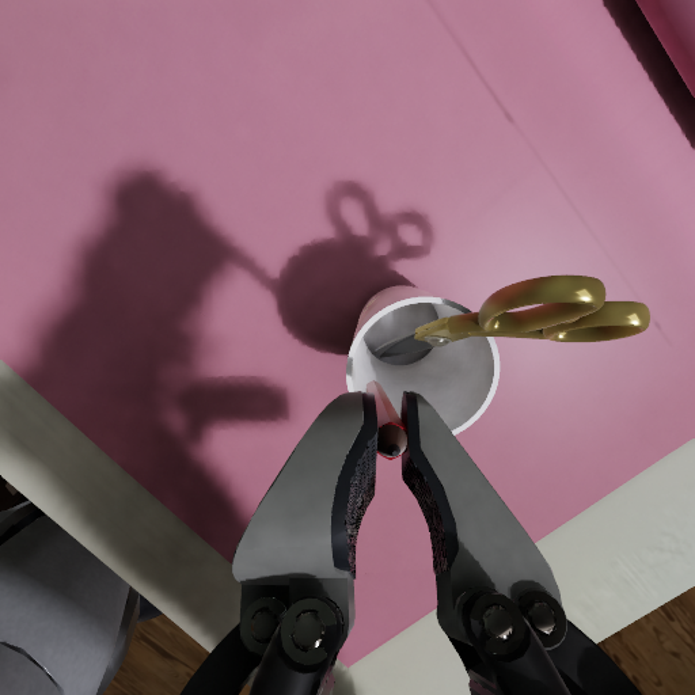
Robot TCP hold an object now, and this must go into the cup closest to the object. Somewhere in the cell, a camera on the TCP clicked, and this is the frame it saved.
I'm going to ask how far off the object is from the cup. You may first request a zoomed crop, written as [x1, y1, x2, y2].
[130, 160, 510, 540]
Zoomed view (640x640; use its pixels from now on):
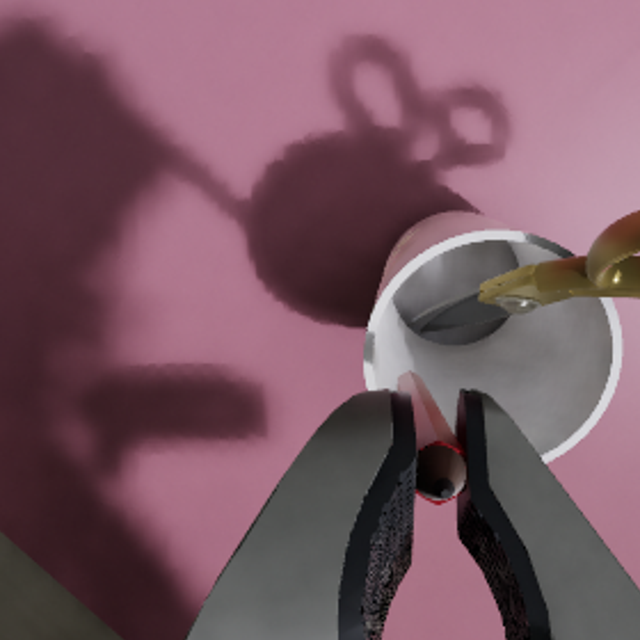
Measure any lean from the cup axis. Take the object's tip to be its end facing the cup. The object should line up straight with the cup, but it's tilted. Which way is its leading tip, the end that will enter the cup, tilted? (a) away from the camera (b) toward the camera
a
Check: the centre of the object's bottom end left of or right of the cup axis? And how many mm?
Left, 27.5 mm
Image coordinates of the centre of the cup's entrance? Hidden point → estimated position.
(492, 357)
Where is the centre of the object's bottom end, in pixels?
(409, 384)
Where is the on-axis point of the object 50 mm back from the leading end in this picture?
(414, 400)
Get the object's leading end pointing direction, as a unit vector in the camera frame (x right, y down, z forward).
[0.03, 0.01, 1.00]
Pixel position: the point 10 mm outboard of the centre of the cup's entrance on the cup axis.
(497, 368)
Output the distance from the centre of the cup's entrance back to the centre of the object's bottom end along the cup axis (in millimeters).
8.8 mm
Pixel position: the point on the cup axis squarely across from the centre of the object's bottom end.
(496, 367)
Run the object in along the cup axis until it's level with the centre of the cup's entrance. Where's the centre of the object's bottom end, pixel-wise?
(407, 374)
